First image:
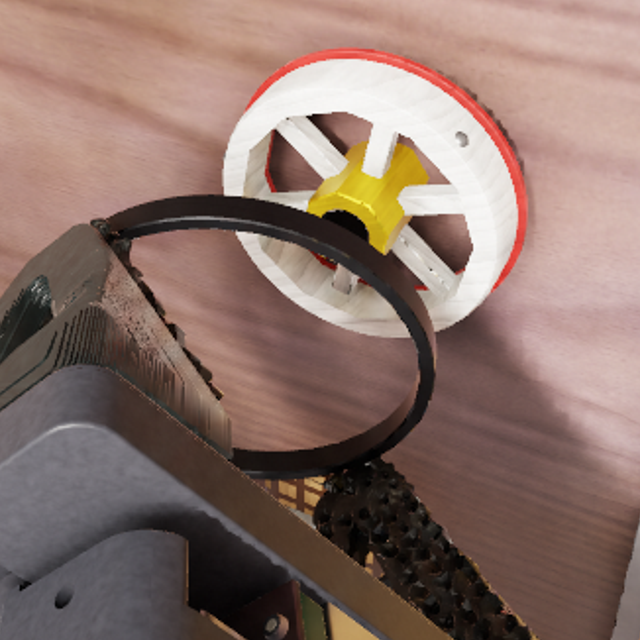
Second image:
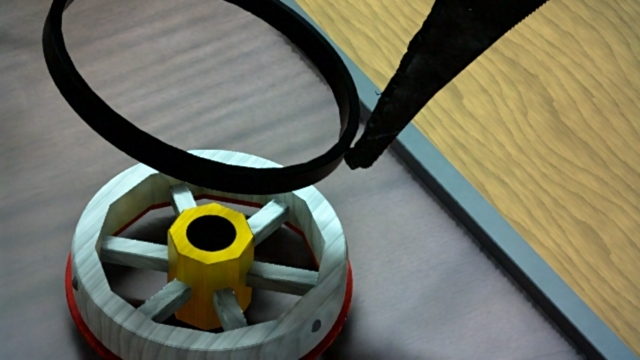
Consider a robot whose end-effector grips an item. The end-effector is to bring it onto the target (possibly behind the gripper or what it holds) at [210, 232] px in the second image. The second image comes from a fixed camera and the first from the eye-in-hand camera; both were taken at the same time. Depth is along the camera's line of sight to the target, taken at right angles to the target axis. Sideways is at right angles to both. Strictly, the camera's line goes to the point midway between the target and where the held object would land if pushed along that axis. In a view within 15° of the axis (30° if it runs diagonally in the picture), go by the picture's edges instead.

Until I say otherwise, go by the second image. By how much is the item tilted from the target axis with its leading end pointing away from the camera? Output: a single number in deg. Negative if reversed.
-5

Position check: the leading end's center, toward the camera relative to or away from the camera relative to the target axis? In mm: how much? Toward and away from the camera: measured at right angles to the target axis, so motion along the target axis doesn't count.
away, 4 mm

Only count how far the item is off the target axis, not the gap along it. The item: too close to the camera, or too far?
Too far

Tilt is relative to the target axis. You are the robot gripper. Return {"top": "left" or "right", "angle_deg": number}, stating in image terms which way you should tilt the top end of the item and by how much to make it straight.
{"top": "left", "angle_deg": 19}

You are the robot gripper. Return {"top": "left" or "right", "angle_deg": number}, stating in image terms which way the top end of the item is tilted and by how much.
{"top": "right", "angle_deg": 19}
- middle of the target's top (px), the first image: (343, 231)
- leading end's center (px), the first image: (239, 342)
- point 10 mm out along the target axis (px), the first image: (323, 258)
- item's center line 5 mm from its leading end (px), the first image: (234, 362)
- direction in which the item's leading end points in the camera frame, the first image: [0.17, -0.73, 0.66]
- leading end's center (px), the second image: (200, 80)
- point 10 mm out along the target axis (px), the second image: (211, 203)
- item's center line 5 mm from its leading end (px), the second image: (207, 63)
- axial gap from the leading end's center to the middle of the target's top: 45 mm
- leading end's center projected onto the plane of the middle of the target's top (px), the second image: (196, 219)
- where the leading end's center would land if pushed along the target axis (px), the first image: (339, 210)
